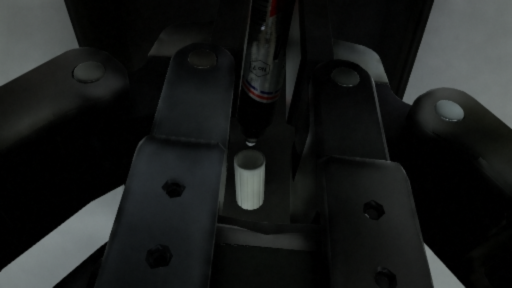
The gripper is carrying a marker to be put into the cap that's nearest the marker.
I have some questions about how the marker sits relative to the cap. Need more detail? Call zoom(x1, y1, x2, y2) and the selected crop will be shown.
zoom(180, 70, 290, 180)
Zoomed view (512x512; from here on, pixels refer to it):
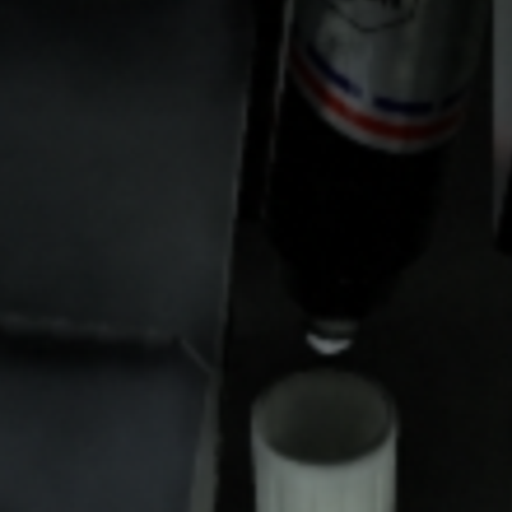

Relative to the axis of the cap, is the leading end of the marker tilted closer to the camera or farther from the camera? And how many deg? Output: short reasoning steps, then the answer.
If it were straight, the marker would be seen about 48° from end-on
It's seen about 33° from end-on
Its tail end leans 48 - 33 = 15° closer to the camera, so its leading end points farther from the camera
So: farther, 15 degrees
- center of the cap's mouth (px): [324, 412]
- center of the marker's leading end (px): [327, 347]
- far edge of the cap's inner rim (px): [323, 369]
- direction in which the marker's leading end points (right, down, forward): [-0.09, 0.54, 0.84]
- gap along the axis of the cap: 8.2 mm
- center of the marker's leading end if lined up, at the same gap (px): [323, 347]
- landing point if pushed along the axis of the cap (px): [328, 411]
